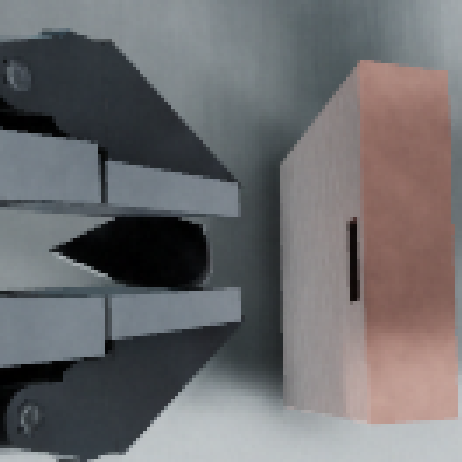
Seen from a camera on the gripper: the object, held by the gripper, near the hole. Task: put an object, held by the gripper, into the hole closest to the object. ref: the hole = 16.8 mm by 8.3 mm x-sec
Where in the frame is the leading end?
(210, 255)
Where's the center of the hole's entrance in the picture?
(353, 260)
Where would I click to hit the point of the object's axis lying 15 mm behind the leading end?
(119, 252)
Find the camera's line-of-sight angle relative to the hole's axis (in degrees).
77
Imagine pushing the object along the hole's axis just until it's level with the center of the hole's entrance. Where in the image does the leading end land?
(357, 258)
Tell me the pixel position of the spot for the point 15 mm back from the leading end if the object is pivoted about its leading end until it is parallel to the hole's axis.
(116, 253)
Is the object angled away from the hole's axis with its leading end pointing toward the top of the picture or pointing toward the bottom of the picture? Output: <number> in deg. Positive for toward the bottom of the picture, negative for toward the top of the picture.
0
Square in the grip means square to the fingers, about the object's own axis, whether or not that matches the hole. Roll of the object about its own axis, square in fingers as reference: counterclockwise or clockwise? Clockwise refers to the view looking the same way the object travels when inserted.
Counterclockwise
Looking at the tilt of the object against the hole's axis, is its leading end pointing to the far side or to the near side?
Near side
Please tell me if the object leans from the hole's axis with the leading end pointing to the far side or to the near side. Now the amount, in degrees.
14° to the near side
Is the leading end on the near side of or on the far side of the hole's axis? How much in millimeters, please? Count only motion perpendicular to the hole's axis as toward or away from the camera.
Can't tell exactly from this view: probably between 10.0 mm to the near side and 3.0 mm to the far side. I'd look again from closer, or from another side.
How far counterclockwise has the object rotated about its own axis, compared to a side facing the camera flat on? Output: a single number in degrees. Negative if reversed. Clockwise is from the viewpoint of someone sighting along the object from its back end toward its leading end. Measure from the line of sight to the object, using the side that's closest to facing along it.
15
